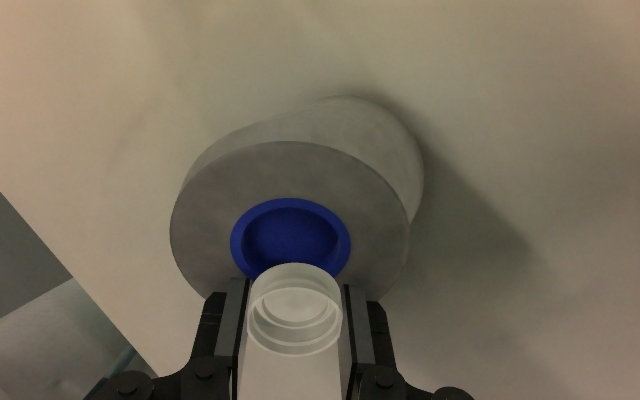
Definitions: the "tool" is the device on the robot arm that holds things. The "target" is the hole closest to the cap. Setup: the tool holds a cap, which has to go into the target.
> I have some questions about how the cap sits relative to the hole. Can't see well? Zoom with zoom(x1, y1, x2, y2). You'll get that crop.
zoom(180, 130, 450, 400)
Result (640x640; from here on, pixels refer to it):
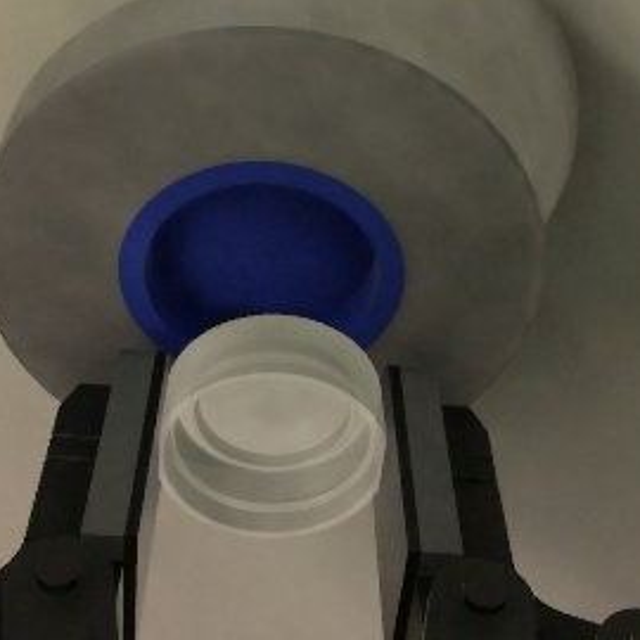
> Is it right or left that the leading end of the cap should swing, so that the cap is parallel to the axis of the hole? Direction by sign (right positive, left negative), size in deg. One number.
0.9
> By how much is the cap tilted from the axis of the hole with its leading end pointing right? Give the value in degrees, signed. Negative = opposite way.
-0.9
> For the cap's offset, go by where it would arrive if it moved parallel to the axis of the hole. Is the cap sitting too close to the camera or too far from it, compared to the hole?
Too far
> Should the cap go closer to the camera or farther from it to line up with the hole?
Closer
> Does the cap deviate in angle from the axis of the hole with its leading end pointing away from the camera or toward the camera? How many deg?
away, 1.3°
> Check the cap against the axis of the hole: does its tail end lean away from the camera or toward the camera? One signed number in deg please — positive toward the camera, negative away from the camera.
1.3
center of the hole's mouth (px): (261, 278)
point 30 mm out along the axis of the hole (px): (251, 439)
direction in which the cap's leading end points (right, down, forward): [-0.02, -0.55, 0.83]
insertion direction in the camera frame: [0.00, -0.57, 0.82]
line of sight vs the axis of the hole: 39.8°
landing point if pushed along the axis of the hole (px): (274, 384)
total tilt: 1.6°
